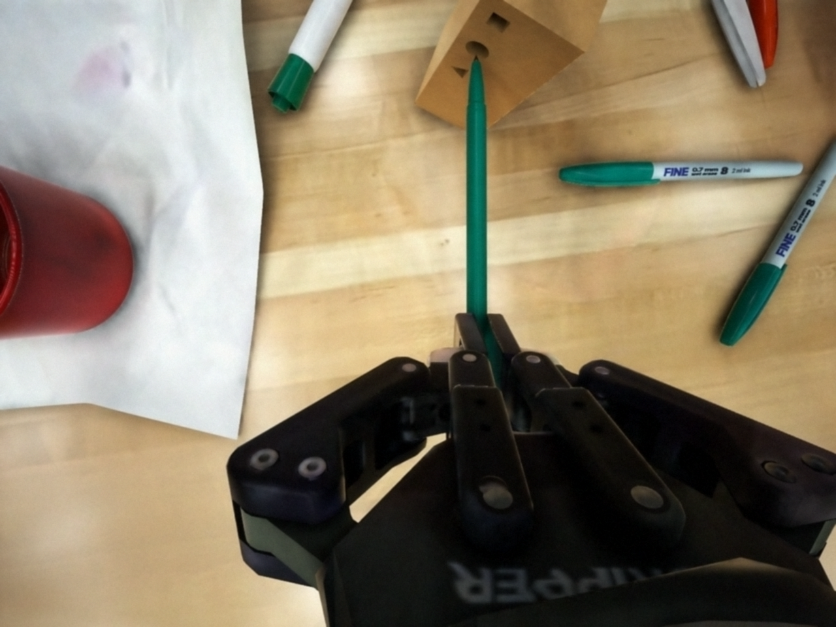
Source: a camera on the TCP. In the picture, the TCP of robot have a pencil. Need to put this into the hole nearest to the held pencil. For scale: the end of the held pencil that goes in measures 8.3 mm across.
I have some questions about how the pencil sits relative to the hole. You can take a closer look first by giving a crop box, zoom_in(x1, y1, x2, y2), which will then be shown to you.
zoom_in(410, 0, 540, 130)
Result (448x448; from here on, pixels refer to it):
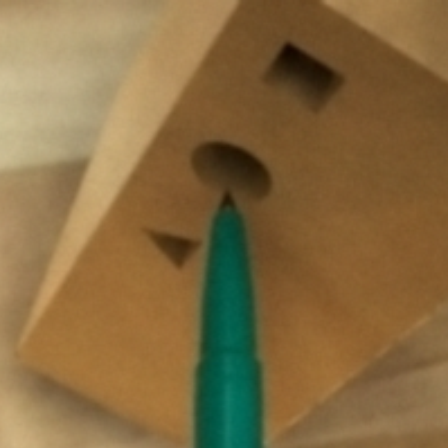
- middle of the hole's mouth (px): (231, 172)
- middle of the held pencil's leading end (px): (227, 191)
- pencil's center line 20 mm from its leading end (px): (228, 356)
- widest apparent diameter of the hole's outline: 87 px
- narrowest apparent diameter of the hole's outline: 51 px
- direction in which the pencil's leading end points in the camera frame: [0.00, -1.00, 0.03]
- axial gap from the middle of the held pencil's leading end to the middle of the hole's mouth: 0 mm
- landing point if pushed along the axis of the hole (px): (228, 189)
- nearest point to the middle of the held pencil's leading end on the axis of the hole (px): (230, 174)

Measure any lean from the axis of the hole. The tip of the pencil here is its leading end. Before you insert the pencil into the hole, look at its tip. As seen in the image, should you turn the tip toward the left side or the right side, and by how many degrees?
The right side, 21 degrees

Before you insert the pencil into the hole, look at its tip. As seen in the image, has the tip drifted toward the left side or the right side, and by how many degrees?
The left side, 21 degrees

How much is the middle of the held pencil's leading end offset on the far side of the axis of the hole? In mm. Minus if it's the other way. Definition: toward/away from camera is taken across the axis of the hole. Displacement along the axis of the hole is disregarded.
3

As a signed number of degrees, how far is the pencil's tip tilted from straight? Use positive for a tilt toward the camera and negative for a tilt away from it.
-5°

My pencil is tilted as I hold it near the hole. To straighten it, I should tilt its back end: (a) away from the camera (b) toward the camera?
a
